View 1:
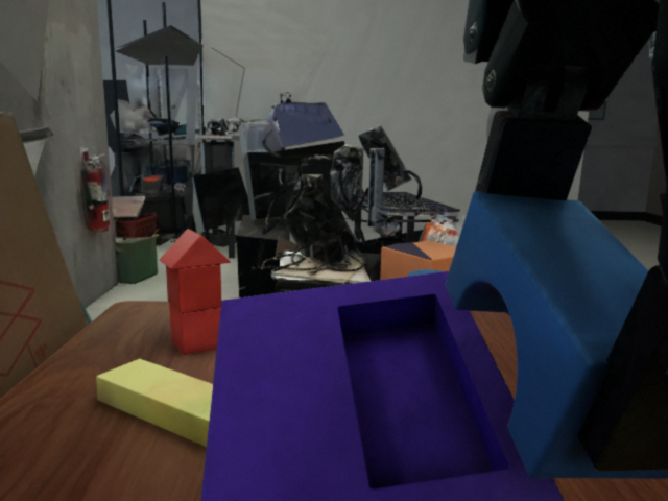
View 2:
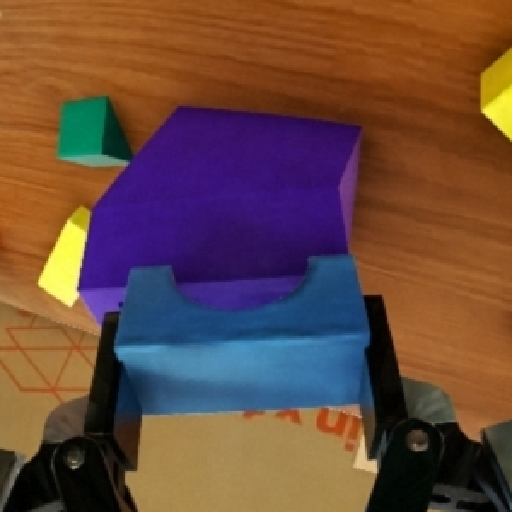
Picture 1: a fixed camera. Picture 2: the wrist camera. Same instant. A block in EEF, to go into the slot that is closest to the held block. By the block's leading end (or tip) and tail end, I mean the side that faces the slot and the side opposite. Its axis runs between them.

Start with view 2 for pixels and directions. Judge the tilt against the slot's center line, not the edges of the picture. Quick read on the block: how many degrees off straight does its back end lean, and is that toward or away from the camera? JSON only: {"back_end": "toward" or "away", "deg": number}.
{"back_end": "toward", "deg": 13}

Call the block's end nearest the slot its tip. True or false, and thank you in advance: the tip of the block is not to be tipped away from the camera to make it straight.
True

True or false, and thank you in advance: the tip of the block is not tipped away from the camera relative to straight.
False

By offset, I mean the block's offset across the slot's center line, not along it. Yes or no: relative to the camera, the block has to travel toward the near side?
No

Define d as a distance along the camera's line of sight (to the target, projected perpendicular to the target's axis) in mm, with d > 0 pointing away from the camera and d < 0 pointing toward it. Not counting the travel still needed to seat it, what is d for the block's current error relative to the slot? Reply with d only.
-28.9

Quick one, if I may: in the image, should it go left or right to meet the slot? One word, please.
left

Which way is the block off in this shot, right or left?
It's off to the right.

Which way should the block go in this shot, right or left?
It should go left.
